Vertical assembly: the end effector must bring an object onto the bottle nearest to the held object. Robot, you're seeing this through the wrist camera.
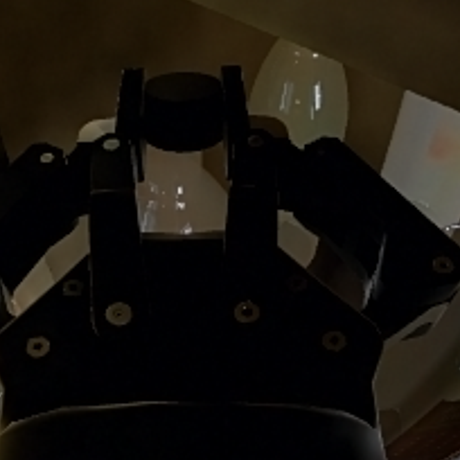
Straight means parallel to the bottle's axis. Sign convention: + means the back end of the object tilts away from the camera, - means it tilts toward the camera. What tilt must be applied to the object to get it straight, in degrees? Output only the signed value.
-16
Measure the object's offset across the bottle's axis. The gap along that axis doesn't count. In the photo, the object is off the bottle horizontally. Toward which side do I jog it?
The left side
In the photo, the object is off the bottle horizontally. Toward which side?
The right side
